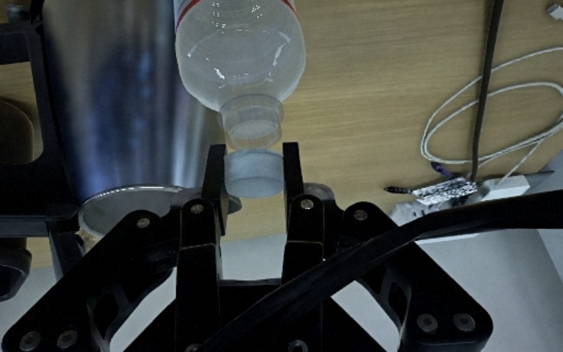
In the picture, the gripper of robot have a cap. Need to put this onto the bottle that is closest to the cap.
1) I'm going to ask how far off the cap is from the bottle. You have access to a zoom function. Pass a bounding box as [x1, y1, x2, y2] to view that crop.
[170, 100, 290, 220]
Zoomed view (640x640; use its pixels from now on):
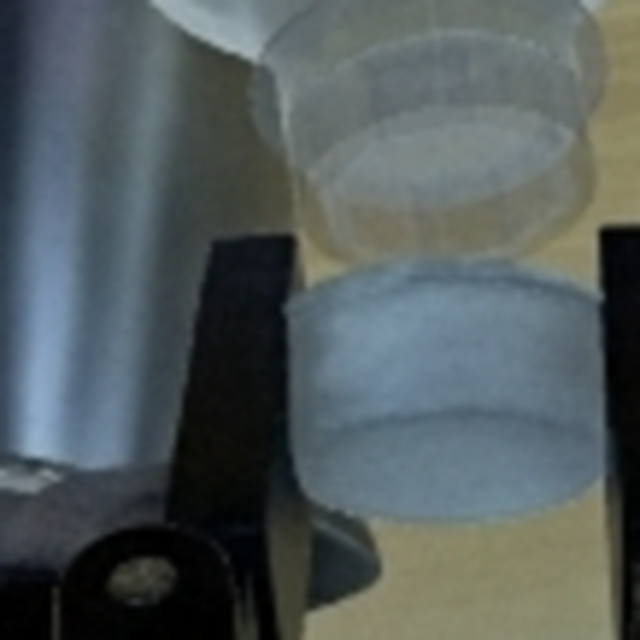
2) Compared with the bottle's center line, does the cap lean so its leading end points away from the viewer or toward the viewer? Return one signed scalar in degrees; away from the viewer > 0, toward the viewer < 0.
-6
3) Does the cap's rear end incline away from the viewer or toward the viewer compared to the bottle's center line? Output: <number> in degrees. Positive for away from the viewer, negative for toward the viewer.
+6
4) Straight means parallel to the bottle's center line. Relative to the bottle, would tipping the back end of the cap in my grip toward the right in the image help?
Yes
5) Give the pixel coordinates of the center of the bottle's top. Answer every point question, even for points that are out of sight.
x=448, y=199
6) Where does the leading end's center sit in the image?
x=447, y=333
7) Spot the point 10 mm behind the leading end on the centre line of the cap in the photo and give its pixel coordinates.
x=450, y=448
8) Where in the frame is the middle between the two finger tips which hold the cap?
x=451, y=319
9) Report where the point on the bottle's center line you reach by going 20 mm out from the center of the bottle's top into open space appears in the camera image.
x=481, y=408
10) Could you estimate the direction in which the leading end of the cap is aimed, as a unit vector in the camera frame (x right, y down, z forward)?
[-0.05, -0.92, 0.38]
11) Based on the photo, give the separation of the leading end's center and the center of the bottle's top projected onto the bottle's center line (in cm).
1.14
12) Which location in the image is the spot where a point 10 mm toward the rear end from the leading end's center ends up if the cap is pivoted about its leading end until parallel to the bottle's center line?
x=463, y=441
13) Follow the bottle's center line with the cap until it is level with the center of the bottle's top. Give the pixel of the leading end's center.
x=429, y=217
